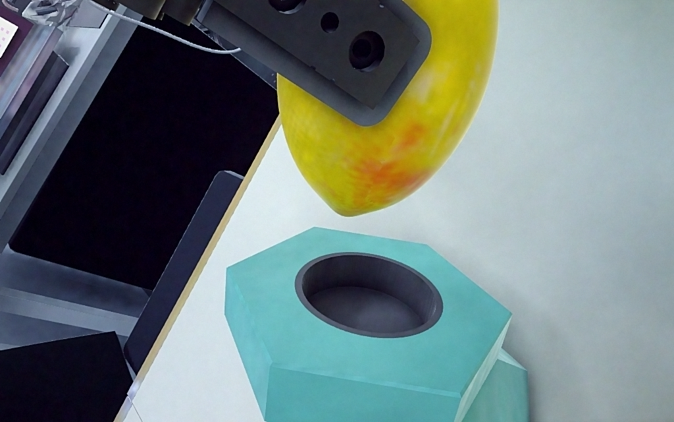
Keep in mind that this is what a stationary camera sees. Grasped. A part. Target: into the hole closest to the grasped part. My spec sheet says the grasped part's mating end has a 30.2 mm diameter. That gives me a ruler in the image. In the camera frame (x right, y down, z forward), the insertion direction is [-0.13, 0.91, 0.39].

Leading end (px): (343, 215)
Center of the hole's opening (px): (368, 288)
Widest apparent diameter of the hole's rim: 136 px
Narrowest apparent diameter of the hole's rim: 74 px
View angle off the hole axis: 58°
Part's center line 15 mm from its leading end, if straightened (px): (351, 163)

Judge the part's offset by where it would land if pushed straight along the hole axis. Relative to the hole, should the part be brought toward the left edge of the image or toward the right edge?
It should be brought toward the right edge.

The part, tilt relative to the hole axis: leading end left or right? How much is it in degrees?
6° left

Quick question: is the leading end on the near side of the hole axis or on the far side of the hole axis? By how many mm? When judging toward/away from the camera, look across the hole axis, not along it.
11.4 mm to the far side

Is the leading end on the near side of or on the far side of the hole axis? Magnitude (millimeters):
11.4 mm to the far side
